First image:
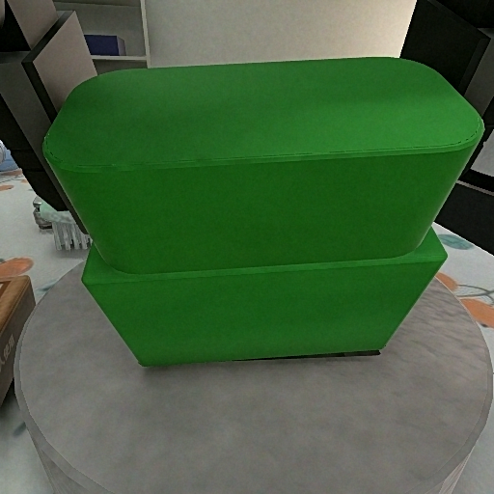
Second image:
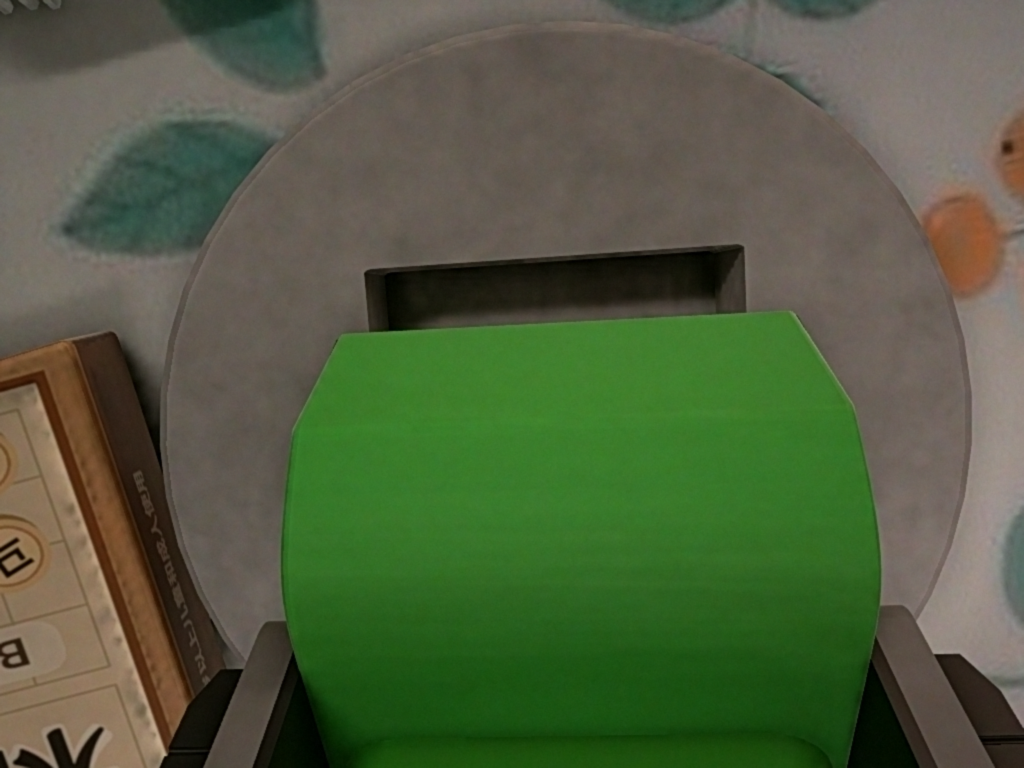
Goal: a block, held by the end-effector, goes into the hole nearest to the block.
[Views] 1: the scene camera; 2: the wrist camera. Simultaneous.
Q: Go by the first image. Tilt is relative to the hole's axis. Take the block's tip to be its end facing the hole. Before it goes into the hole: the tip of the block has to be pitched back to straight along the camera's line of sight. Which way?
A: Toward the lens
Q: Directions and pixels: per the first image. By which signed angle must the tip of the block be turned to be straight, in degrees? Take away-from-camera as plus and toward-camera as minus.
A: -23.7°
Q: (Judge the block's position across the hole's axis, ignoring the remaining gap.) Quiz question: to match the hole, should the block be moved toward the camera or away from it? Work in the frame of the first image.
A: Away from it
